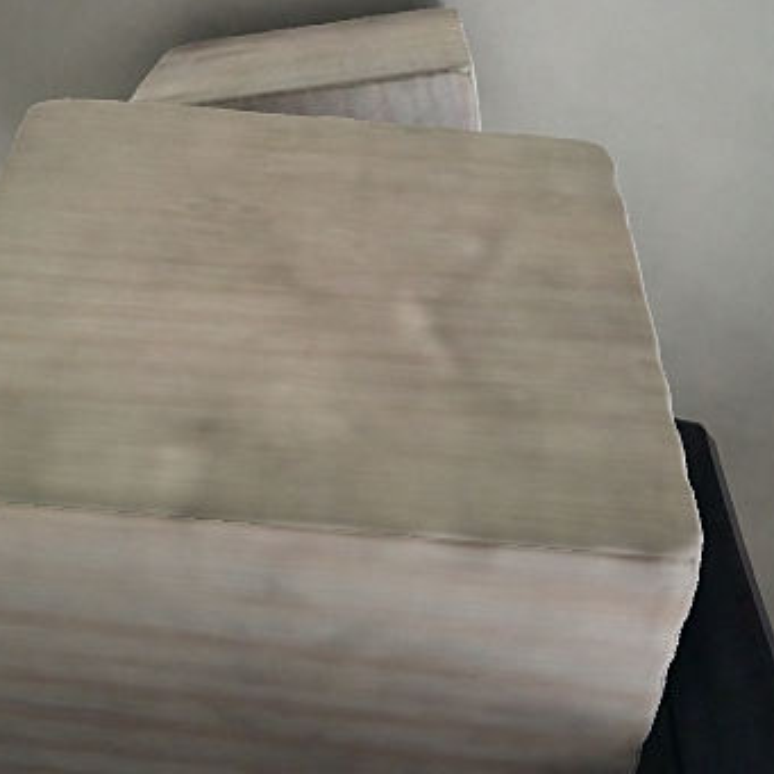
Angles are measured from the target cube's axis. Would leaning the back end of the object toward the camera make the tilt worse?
No
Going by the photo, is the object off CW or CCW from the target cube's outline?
It's off 13° CW.
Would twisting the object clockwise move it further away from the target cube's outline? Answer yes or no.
Yes
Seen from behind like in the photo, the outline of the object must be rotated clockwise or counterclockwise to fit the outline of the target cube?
counterclockwise
